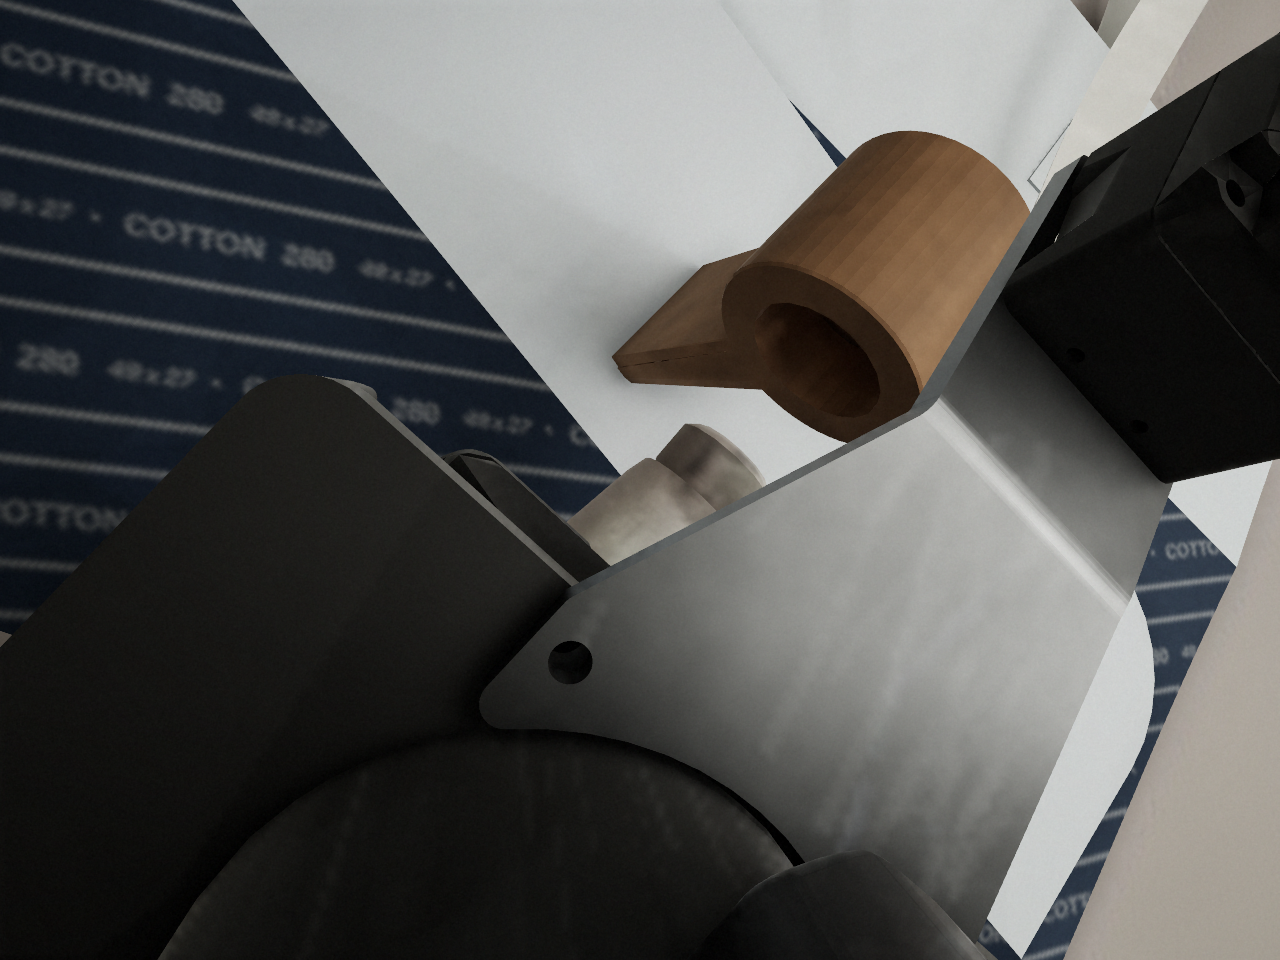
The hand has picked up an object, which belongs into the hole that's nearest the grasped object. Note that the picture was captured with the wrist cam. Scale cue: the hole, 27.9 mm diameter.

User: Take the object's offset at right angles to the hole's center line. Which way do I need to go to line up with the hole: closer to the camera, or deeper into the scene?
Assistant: Closer to the camera.
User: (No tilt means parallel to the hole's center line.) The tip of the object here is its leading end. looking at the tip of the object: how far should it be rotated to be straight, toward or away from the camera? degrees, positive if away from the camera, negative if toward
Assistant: +10°
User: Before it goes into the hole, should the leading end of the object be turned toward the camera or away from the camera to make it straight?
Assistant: away
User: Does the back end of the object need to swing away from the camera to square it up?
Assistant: No
